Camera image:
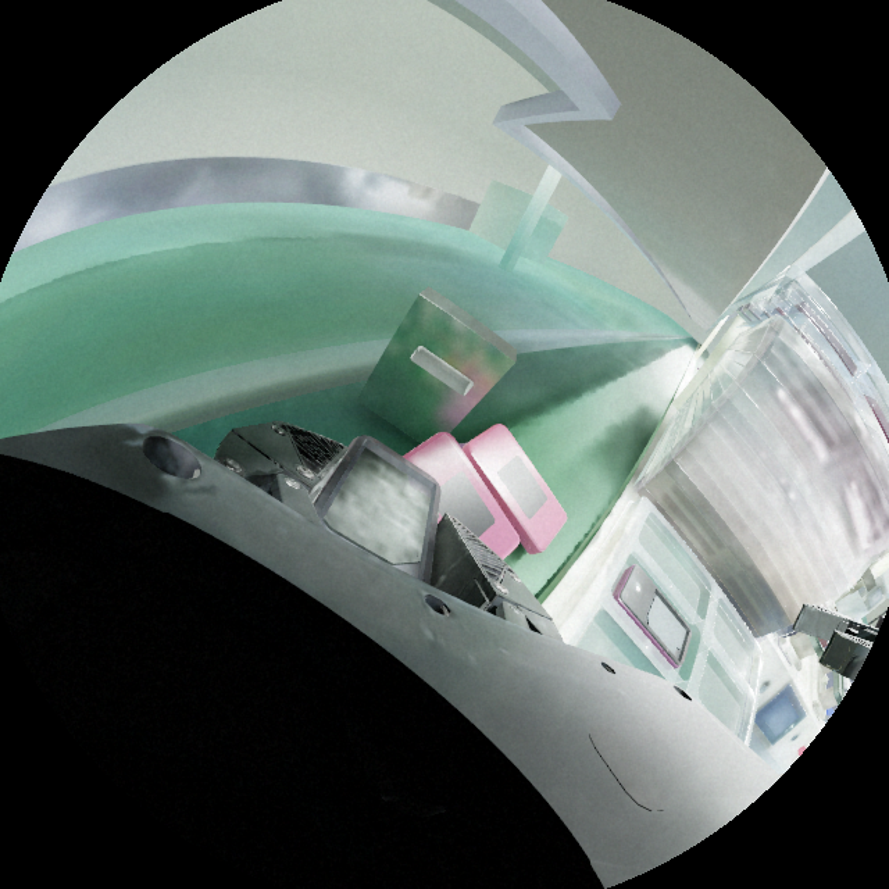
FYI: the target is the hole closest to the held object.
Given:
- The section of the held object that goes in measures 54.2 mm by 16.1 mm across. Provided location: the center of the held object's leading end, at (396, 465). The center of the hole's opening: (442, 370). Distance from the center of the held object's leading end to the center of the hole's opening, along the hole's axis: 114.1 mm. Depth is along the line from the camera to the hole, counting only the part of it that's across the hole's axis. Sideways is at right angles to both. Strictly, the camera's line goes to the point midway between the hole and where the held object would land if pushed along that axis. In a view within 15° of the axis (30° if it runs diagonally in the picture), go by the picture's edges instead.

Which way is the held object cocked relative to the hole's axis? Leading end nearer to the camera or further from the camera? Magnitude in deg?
17° further
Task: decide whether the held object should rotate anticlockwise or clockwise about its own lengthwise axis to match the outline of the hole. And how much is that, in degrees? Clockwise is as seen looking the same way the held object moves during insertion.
1° anticlockwise
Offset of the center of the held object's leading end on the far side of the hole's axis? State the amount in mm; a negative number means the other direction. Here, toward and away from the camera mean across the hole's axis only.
-2
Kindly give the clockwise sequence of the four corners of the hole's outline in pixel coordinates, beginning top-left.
(419, 344), (475, 383), (463, 396), (409, 359)
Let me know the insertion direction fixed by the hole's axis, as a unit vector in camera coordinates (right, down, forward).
[0.24, -0.63, 0.74]
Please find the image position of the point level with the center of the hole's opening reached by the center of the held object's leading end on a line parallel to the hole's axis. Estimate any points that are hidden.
(445, 370)
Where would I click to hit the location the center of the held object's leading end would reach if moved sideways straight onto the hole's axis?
(391, 466)
